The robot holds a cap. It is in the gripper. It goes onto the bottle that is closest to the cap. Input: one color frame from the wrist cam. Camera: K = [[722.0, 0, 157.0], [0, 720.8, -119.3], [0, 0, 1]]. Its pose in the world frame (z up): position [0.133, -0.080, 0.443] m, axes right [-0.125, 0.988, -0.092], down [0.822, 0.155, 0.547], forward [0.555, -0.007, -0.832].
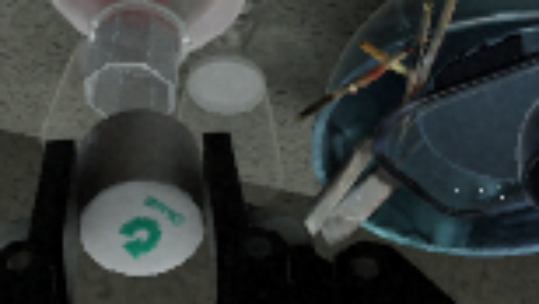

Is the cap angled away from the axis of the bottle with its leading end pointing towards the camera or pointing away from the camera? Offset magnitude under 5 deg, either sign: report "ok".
Away

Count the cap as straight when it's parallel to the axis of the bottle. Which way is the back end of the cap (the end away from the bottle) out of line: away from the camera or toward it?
Toward it

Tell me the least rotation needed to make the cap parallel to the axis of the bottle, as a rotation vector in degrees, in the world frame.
[5, 14, 0]

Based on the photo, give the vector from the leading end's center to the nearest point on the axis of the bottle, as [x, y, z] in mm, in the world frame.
[1.3, -5.1, 0.0]
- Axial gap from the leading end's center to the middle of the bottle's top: 22 mm
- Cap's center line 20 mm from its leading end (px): [139, 218]
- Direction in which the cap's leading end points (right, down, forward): [-0.03, -0.34, 0.94]
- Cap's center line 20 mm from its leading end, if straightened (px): [129, 232]
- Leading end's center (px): [139, 160]

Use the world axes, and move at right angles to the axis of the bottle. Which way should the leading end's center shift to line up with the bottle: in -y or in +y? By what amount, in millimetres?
-y, 5 mm

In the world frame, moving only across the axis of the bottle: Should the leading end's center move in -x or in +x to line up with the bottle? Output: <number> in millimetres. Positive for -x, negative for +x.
-1
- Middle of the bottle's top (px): [129, 94]
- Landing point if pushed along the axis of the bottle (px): [147, 94]
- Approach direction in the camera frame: [0.09, -0.55, 0.83]
